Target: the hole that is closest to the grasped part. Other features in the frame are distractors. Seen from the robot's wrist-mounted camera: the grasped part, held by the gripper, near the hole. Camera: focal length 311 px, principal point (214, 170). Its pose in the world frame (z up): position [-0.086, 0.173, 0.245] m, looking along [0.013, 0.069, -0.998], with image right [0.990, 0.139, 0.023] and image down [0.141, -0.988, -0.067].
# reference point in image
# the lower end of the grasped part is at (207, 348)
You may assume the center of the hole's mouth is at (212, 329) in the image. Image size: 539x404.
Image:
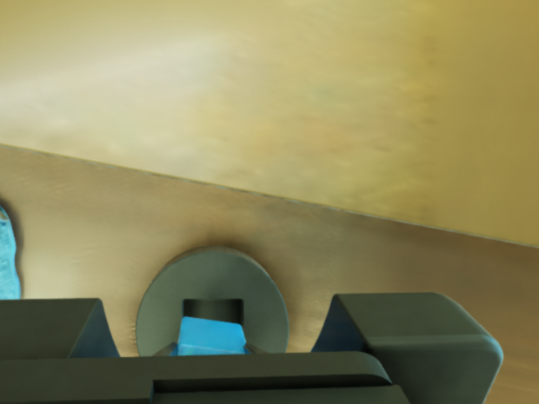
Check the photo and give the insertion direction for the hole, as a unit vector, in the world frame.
[0.00, 0.00, -1.00]
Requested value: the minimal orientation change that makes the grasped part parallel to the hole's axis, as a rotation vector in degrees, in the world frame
[0, -1, 0]
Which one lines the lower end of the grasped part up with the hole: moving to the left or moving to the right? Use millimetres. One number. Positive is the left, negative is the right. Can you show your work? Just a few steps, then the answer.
Leading end at (207, 348), hole at (212, 329)
Gap along the axis ≈ 17.6 mm
Pushed straight in, it lands at (207, 332)
Its miss has a component of 4.9 px to the left
Scale that way ≈ 1.81 px/mm
Offset = 4.9 / 1.81 = 2.7 mm
=> -2.7
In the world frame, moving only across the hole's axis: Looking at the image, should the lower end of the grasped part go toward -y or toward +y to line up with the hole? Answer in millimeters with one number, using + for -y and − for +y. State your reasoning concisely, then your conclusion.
Move to the right ≈ 2.7 mm, along [0.99, 0.16, 0.00]
Move away from the viewer ≈ -1.6 mm, along [0.16, -0.99, 0.00]
y: 2.7 × 0.16 + -1.6 × -0.99 = 2.0 mm
=> -2.0
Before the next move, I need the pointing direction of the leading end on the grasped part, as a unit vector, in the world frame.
[-0.02, -0.01, -1.00]
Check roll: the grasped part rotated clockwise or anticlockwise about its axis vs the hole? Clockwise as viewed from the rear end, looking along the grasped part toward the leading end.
clockwise
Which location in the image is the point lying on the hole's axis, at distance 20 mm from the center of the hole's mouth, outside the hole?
(213, 347)
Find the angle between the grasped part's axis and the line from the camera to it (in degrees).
26
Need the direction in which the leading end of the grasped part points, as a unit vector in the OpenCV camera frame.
[-0.04, 0.07, 1.00]
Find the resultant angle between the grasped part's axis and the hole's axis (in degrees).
1
